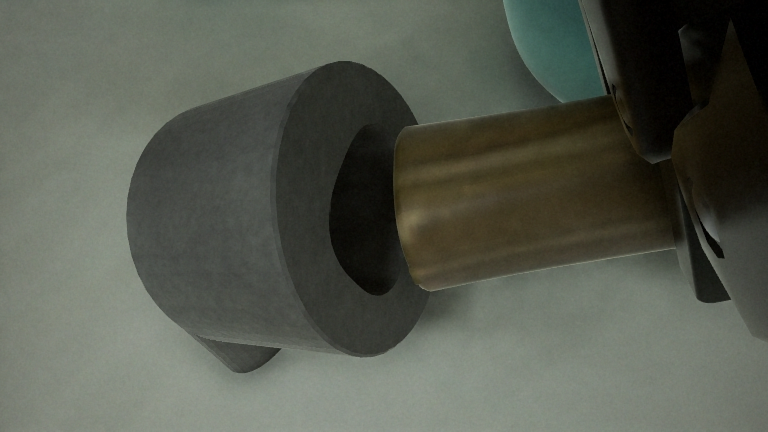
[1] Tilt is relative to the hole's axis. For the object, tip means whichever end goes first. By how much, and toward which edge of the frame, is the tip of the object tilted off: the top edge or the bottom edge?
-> 4.5° toward the bottom edge
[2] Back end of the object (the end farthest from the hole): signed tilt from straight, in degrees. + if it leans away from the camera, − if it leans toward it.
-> 17.6°
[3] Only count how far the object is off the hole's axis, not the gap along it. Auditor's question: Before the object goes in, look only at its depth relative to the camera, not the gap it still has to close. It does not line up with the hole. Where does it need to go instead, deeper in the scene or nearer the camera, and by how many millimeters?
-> Nearer the camera, 1.6 mm
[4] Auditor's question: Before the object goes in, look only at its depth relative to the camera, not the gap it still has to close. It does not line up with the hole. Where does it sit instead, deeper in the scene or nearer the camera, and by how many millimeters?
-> Deeper in the scene, 1.6 mm
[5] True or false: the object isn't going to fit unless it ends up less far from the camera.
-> True
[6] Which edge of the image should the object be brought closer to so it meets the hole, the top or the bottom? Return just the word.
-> top
